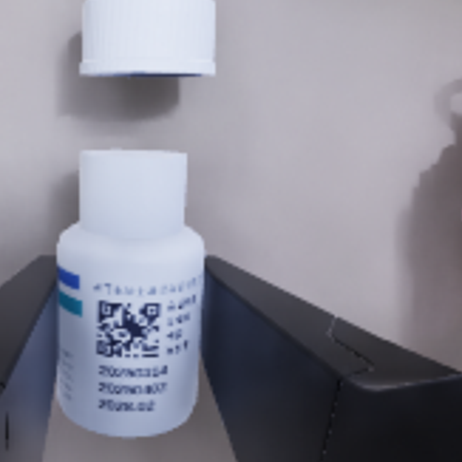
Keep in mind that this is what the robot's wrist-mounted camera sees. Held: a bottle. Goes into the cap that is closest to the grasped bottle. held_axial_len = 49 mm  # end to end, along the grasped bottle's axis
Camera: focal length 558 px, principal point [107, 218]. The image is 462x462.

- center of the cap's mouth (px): [147, 74]
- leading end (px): [133, 153]
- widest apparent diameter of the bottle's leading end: 106 px
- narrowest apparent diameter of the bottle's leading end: 7 px
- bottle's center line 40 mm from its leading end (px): [127, 362]
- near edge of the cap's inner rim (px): [148, 72]
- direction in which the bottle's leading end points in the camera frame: [0.02, -0.98, -0.18]
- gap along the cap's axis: 13.9 mm
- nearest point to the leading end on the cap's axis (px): [145, 149]
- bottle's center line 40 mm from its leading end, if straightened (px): [129, 359]
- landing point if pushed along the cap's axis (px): [135, 73]
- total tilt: 2°
